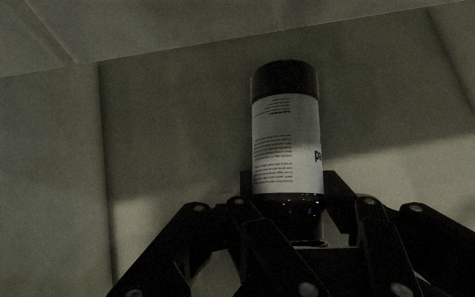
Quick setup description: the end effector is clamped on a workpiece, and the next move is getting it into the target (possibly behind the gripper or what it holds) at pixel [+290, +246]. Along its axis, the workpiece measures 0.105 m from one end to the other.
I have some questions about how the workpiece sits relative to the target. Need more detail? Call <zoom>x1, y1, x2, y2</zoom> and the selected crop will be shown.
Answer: <zoom>120, 7, 410, 297</zoom>
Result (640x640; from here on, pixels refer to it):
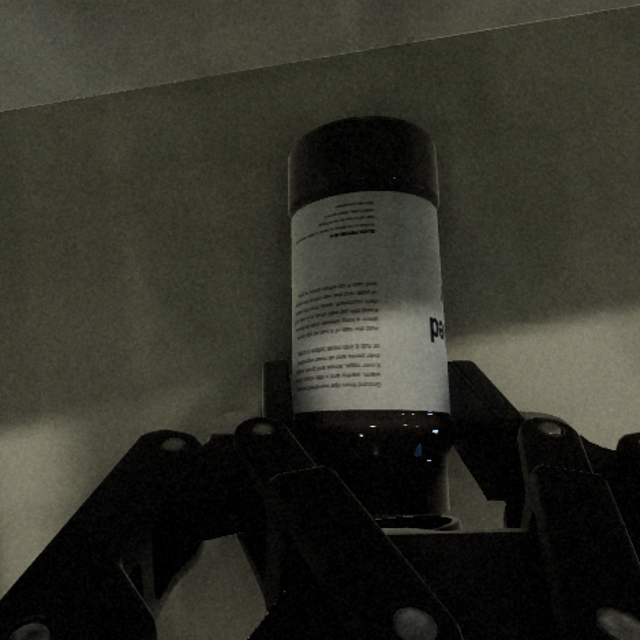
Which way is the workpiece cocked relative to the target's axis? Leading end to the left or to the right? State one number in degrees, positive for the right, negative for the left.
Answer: -8
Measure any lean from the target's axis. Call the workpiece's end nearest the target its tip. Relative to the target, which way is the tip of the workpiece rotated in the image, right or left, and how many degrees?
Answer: Left, 8 degrees
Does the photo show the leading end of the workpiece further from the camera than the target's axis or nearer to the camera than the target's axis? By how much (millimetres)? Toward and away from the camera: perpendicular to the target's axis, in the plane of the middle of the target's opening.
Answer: Hard to tell from this view: probably between 7.0 mm nearer and 6.0 mm further. I'd look again from closer, or from another side.
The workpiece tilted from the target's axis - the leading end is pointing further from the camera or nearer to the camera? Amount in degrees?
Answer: 0°
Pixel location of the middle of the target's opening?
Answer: (375, 528)
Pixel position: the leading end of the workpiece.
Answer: (373, 507)
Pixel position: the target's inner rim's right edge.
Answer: (452, 518)
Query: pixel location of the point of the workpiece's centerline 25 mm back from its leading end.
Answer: (369, 412)
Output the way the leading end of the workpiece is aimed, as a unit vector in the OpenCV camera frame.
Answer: [-0.01, 0.97, -0.23]
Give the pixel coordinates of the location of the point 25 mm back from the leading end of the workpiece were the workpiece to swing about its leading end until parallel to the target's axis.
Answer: (356, 413)
